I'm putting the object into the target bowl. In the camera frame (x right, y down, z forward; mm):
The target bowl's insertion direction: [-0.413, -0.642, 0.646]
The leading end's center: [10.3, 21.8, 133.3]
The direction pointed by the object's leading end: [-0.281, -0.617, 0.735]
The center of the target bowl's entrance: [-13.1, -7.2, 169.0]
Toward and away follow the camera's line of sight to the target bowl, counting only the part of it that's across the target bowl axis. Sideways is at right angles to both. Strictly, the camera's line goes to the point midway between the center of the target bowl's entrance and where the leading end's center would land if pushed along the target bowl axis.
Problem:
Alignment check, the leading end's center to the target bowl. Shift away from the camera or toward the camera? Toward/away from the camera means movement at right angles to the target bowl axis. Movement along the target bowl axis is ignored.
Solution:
away
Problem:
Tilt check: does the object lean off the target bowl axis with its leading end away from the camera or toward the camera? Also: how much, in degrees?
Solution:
away, 7.1°
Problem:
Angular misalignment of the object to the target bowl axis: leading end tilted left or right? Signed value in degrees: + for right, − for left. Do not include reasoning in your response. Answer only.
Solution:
5.9
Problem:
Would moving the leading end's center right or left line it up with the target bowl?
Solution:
left
